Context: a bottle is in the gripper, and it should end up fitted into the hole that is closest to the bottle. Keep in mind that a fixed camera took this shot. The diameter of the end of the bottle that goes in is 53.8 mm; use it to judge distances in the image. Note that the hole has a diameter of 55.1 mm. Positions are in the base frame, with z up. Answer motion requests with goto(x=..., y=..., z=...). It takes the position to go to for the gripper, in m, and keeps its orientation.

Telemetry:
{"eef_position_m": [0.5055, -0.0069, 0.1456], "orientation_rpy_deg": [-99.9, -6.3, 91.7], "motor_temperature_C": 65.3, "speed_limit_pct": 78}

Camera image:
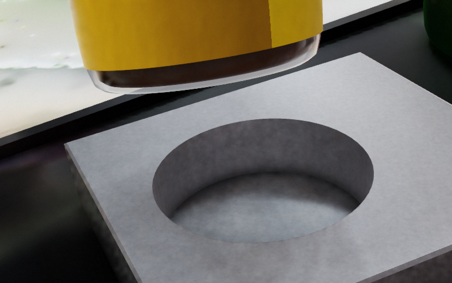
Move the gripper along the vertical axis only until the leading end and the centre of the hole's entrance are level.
goto(x=0.5055, y=-0.0069, z=0.1162)
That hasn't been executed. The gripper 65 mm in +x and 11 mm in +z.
goto(x=0.5705, y=-0.0069, z=0.1566)
